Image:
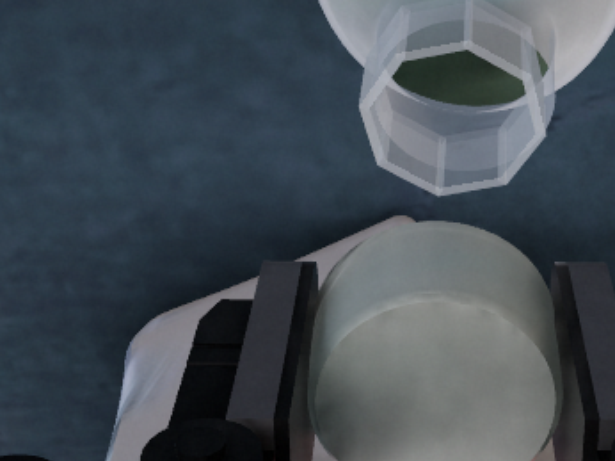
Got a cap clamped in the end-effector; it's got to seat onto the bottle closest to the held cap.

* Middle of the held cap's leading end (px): [433, 328]
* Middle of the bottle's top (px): [452, 121]
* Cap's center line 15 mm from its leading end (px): [435, 395]
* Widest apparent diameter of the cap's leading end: 243 px
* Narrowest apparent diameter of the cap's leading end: 207 px
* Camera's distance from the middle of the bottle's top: 19.6 cm
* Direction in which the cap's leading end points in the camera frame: [-0.04, -0.45, 0.89]
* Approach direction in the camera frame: [0.01, -0.59, 0.80]
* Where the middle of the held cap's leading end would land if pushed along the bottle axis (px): [441, 205]
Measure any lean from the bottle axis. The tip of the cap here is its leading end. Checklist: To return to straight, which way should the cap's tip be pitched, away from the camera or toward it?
The tip should be pitched 10° toward the camera.
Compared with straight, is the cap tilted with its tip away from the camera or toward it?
It's tilted with its tip away from the camera.
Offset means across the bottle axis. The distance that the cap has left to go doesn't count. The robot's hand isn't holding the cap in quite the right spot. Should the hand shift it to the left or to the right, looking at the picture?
It should shift it to the right.
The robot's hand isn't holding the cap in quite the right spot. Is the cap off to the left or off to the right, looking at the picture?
It's off to the left.
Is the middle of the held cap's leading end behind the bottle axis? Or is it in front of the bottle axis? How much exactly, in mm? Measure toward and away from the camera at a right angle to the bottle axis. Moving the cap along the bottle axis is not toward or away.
Behind, 15 mm
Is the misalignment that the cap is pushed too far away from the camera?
Yes
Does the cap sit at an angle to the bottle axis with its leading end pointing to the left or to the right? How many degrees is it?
Left, 3°
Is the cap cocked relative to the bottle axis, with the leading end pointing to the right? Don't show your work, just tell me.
No
